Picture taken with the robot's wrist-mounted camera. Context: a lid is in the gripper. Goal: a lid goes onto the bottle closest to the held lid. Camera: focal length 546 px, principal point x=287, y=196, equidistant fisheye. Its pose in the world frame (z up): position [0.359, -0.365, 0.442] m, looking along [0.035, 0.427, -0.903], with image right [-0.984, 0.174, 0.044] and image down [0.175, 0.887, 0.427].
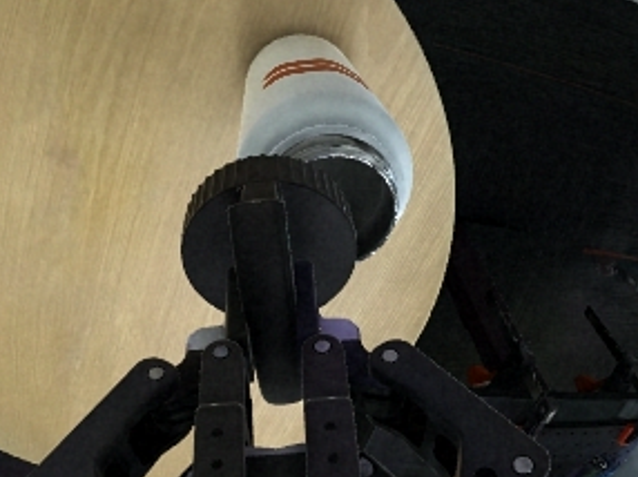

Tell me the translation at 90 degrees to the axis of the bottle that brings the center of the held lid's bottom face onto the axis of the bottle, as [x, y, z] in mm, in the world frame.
[-28.4, 7.0, 0.0]
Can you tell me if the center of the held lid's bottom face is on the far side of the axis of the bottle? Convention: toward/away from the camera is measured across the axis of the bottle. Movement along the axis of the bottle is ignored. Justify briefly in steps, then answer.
Leading end at x=268, y=228, bottle at x=334, y=214
Gap along the axis ≈ 15.0 mm
Pushed straight on, it lands at x=267, y=211
Its miss has a component of 12.1 px towards the camera
Scale that way ≈ 2.03 px/mm
Offset = 12.1 / 2.03 = 6.0 mm
Answer: no
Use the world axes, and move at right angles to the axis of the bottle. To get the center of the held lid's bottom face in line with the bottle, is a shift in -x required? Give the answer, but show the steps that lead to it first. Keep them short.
Move right ≈ 28.6 mm, along [-1.00, 0.04, 0.00]
Move away from the camera ≈ 6.0 mm, along [0.04, 1.00, 0.00]
x: 28.6 × -1.0 + 6.0 × 0.04 = -28.4 mm
Answer: yes
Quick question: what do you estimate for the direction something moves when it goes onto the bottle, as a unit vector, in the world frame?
[0.00, 0.00, -1.00]
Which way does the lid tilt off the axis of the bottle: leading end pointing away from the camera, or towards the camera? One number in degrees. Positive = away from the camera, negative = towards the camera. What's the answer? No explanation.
-6
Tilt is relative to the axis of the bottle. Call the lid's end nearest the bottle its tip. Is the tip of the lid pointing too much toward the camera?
Yes
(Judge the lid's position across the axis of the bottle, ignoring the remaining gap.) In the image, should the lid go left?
No
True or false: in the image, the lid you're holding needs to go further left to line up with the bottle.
False
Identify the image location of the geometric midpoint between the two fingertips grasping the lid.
x=271, y=283
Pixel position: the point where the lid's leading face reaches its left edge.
x=186, y=239
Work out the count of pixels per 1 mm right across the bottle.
2.3
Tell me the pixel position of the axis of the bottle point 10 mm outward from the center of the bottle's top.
x=336, y=225
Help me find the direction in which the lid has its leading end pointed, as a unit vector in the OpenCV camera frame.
[-0.06, -0.52, 0.86]
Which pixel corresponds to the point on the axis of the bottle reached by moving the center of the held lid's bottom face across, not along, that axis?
x=338, y=230
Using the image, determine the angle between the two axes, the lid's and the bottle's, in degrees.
6 degrees
